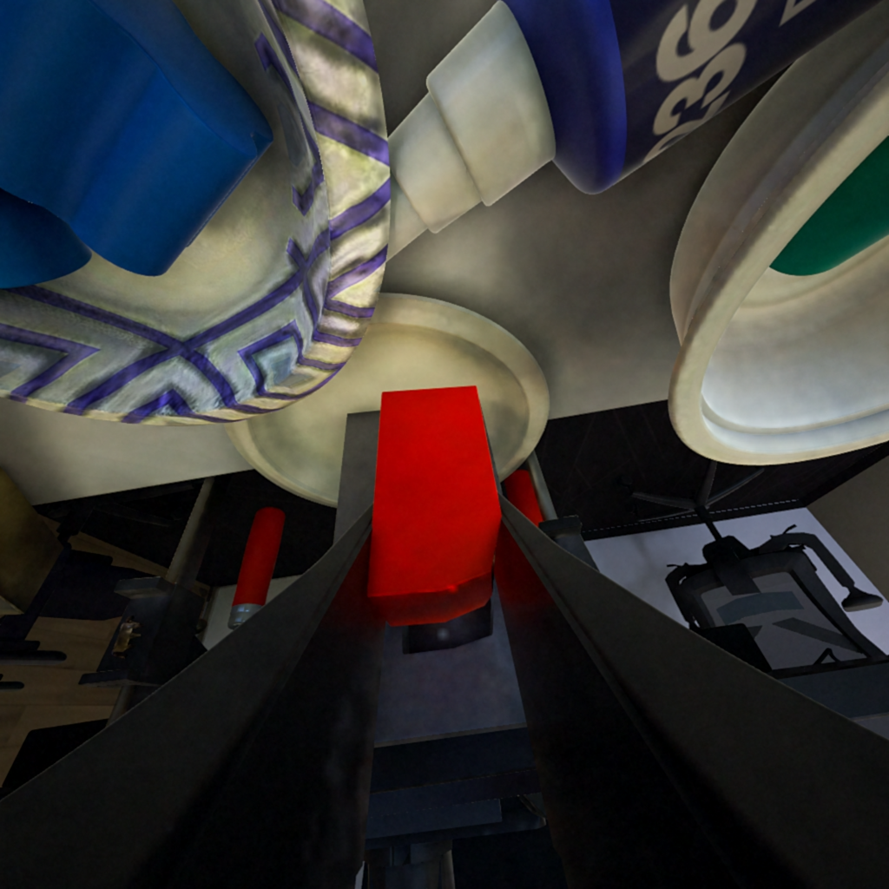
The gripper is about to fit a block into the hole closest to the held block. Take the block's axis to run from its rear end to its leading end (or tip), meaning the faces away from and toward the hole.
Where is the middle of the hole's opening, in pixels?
(443, 551)

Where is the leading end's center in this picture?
(438, 519)

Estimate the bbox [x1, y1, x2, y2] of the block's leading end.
[390, 444, 490, 625]

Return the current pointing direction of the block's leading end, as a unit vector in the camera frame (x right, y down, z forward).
[0.03, 0.63, 0.78]

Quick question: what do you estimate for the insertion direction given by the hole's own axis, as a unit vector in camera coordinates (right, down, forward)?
[0.04, 0.62, 0.78]

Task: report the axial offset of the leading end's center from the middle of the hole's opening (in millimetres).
22

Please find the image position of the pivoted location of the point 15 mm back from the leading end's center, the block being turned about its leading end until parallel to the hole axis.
(435, 495)

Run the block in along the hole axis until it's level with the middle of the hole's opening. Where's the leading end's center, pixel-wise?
(442, 546)

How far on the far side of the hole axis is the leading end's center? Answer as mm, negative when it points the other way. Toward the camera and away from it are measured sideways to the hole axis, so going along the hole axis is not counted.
2

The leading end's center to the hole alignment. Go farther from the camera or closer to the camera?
Closer

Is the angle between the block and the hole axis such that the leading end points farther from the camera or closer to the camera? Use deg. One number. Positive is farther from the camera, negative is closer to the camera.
0

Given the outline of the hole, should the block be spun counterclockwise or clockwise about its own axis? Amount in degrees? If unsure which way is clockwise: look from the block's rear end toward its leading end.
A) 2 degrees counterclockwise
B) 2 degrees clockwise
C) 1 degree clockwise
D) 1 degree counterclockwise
A

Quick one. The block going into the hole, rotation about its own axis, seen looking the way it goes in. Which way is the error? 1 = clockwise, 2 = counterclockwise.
1

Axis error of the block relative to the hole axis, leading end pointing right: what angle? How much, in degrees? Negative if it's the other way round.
-1
